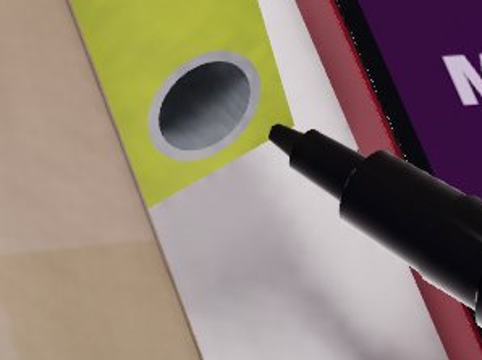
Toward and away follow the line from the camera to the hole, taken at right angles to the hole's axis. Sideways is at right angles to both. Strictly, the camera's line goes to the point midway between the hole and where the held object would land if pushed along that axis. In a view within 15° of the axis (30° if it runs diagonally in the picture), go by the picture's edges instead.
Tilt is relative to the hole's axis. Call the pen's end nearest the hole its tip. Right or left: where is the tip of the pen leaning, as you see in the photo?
left
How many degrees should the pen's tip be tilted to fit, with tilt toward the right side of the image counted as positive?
14°
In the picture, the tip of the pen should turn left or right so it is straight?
right
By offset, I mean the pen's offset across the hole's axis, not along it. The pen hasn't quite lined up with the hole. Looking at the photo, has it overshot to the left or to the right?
It has overshot to the right.
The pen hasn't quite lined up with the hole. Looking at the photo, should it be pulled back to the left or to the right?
It should be pulled back to the left.
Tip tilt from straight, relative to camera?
18° toward the camera.
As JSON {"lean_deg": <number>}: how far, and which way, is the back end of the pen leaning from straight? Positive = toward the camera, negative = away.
{"lean_deg": -18}
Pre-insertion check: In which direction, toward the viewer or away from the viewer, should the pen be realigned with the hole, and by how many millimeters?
Toward the viewer, 8 mm
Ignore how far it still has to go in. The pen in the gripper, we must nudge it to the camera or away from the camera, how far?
To the camera, 8 mm.
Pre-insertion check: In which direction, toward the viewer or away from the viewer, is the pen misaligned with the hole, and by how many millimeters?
Away from the viewer, 8 mm
